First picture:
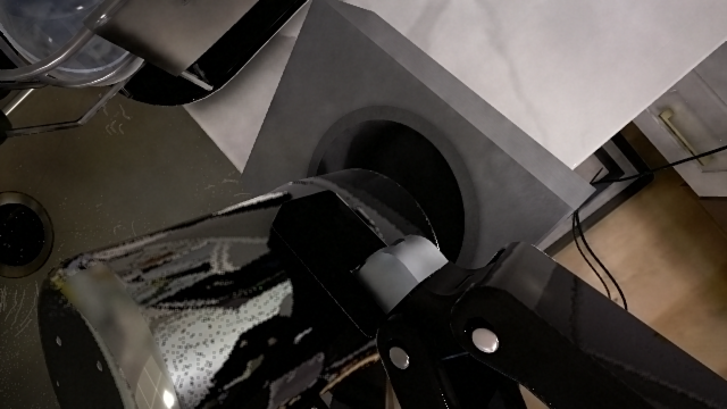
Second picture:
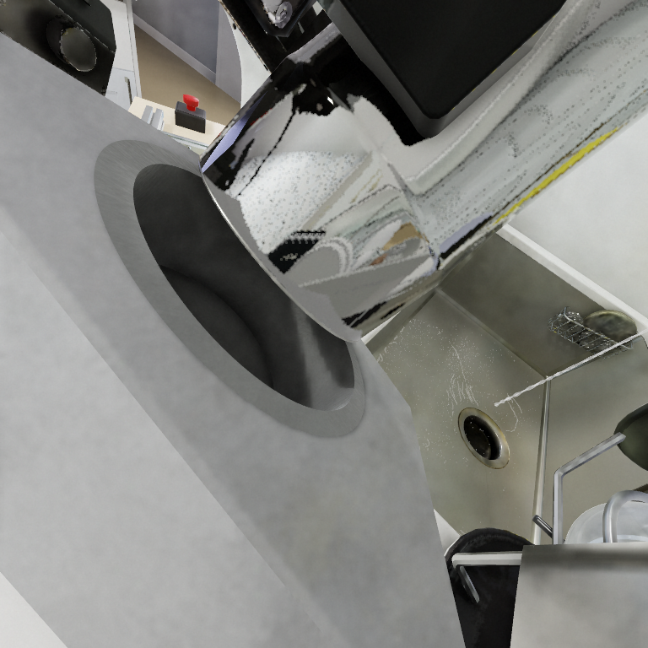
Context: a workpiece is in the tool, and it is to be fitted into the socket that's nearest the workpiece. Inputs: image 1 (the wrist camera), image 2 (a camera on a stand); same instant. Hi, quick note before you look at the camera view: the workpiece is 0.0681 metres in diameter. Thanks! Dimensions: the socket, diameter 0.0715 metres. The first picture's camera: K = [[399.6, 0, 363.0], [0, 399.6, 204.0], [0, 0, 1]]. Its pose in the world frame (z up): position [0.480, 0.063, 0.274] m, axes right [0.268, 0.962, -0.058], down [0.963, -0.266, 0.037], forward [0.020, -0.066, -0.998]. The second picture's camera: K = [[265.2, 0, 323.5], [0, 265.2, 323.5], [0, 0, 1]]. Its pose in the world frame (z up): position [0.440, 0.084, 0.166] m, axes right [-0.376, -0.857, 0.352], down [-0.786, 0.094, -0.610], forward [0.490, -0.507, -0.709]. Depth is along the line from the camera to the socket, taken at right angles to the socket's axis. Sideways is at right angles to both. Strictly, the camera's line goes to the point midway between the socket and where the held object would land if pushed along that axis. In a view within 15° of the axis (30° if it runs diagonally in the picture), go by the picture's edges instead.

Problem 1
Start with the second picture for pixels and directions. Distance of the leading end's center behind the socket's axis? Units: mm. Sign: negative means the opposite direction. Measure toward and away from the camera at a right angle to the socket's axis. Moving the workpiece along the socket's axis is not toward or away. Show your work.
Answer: The second picture: leading end at [294, 253], socket at [276, 285]
The first picture: leading end at [363, 253], socket at [378, 212]
Let g be the gap along the axis, d the offset away from the second picture's camera, and s the offset downward in the second picture
s ≈ -3.9 mm
In the second picture it looks 10.8 mm out along the axis: 0.94 g + 0.33 d + 0.01 s = 10.8
In the first picture it looks 13.5 mm across the axis (down is positive): 0.65 d - 0.76 s = 13.5
Solving: g = 5.8 mm, d = 16.2 mm
Final answer: 16.2
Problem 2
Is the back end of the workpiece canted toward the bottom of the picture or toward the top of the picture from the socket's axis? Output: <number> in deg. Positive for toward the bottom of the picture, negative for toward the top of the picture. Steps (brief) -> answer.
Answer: Leading end at [294, 253]
50 mm back along its center line: [435, 130]
If it were straight, that would be at [437, 134]
The difference has a component of 4.3 px toward the top of the picture
At about 4.02 px/mm, that's 4.3 / 4.02 = 1.1 mm
Its back end leans asin(1.1 / 50) = 1° that way, so its leading end points toward the bottom of the picture
Final answer: -1
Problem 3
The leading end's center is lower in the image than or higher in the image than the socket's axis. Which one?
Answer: Higher
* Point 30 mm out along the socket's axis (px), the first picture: [327, 230]
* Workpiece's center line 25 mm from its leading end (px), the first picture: [321, 274]
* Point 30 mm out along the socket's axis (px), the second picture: [369, 211]
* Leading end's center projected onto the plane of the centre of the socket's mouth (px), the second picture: [280, 264]
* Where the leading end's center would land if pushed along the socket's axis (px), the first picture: [372, 249]
